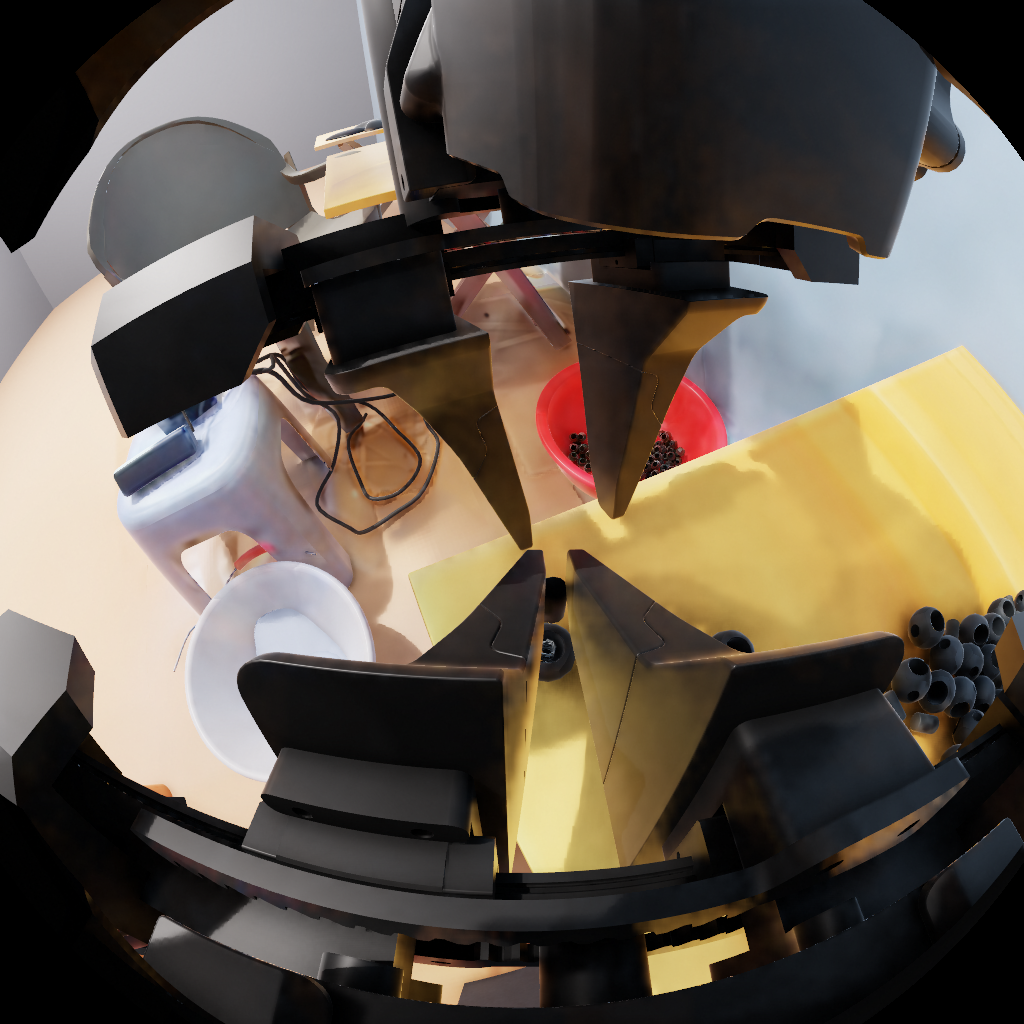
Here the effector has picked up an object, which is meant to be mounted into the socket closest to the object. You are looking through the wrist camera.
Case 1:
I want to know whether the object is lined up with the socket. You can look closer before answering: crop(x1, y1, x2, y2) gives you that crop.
crop(460, 520, 630, 690)
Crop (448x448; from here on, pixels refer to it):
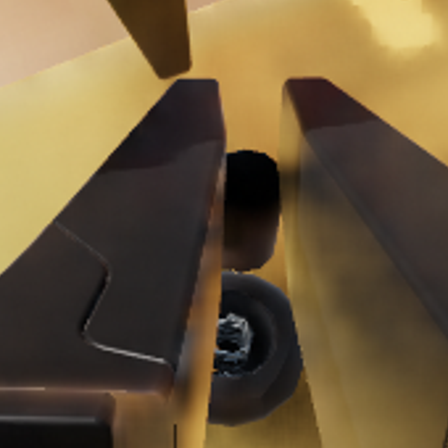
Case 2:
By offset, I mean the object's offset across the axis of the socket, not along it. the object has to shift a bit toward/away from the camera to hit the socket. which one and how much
toward, 9 mm
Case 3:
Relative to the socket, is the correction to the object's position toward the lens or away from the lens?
Toward the lens
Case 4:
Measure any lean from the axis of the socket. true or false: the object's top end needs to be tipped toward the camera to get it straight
true
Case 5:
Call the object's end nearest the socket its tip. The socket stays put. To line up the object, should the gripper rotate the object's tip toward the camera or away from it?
Rotate the tip 12.9° away from the camera.
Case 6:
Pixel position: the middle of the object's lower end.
(240, 244)
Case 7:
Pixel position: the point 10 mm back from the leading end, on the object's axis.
(246, 192)
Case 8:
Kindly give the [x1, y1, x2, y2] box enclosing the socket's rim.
[189, 293, 273, 375]
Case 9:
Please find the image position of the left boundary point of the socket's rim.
(189, 327)
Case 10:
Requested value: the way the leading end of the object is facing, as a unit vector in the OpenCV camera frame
[0.01, 0.70, 0.71]
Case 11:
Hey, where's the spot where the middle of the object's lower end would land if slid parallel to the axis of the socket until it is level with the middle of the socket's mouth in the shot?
(238, 253)
